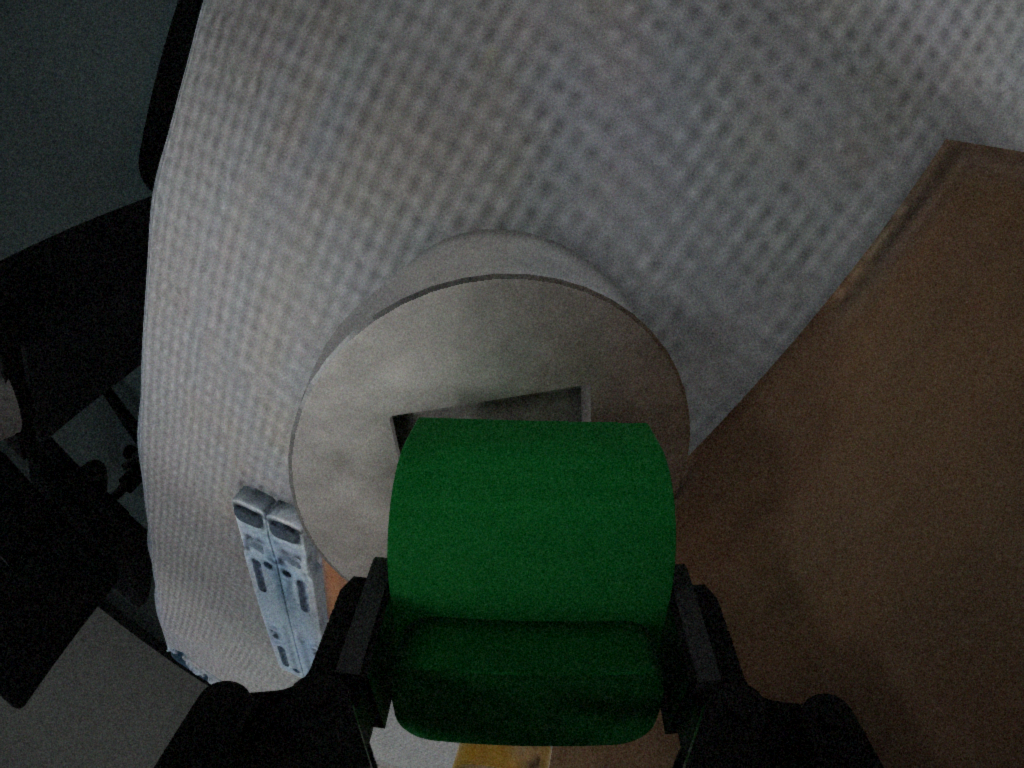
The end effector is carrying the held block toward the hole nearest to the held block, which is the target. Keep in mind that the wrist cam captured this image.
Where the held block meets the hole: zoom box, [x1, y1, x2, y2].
[250, 198, 820, 768]
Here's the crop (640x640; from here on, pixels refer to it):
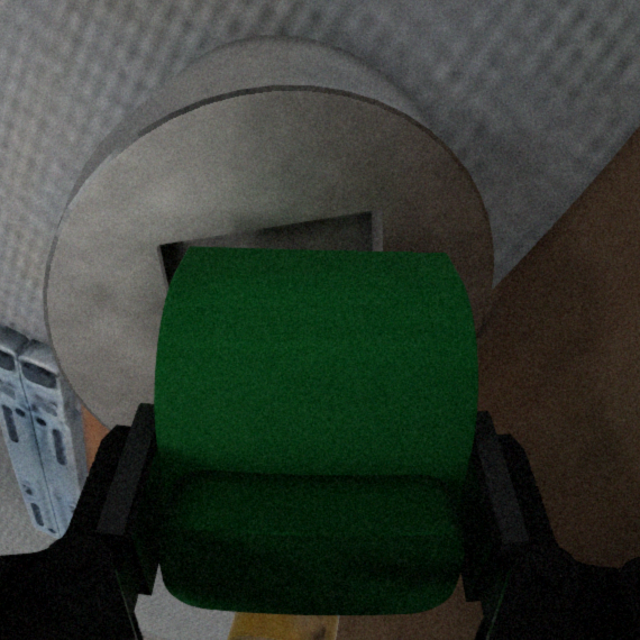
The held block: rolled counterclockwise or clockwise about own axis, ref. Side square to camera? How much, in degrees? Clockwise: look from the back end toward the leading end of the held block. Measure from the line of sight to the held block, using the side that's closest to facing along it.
2° clockwise
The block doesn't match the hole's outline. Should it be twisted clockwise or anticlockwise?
anticlockwise
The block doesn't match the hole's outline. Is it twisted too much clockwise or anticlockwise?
clockwise
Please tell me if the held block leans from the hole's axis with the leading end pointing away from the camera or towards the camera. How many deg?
10° away
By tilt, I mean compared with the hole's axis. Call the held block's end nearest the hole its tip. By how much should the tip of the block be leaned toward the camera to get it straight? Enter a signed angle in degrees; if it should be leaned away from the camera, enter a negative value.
10°
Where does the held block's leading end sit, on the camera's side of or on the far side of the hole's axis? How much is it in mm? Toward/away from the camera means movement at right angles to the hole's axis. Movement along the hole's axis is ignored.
5 mm to the camera's side
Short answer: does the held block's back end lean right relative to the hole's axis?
no
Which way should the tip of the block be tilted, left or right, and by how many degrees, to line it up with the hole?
Left, 11 degrees
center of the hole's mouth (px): [281, 321]
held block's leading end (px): [314, 363]
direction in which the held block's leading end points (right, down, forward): [0.03, -0.29, 0.96]
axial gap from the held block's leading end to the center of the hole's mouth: 28 mm
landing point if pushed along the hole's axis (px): [293, 304]
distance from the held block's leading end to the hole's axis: 7 mm
